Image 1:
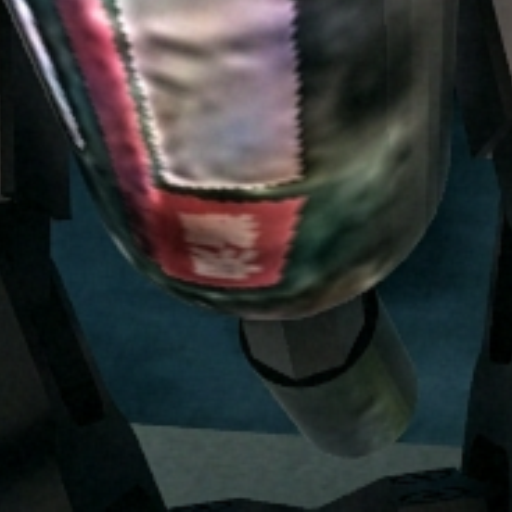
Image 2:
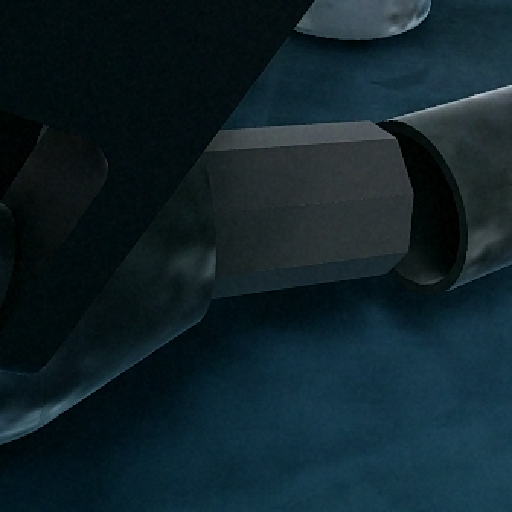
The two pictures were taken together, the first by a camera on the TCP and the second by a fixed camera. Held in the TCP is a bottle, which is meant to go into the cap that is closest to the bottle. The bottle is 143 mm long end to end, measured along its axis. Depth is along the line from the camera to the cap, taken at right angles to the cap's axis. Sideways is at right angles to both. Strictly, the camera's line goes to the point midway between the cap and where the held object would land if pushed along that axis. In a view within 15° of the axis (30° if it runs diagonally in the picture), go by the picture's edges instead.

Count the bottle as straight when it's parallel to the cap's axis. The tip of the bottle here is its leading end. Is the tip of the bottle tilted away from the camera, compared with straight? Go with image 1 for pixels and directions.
Yes
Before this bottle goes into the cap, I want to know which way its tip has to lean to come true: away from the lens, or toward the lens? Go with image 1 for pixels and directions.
Toward the lens
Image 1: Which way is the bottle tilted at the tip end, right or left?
Left
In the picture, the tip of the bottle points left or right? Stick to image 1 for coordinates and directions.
left
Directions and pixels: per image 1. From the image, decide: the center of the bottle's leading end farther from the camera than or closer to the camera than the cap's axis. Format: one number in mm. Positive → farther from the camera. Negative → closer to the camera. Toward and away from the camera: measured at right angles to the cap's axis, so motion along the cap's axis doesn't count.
-3
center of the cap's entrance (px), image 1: [306, 314]
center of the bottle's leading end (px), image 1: [301, 317]
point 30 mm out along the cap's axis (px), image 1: [252, 227]
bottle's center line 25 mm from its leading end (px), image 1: [289, 246]
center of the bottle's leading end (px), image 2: [378, 197]
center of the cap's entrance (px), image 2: [407, 209]
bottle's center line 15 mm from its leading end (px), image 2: [281, 207]
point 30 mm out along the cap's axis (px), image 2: [233, 269]
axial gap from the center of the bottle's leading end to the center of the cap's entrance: 6 mm
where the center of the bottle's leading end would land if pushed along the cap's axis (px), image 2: [407, 187]
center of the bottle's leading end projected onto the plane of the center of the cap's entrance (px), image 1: [311, 331]
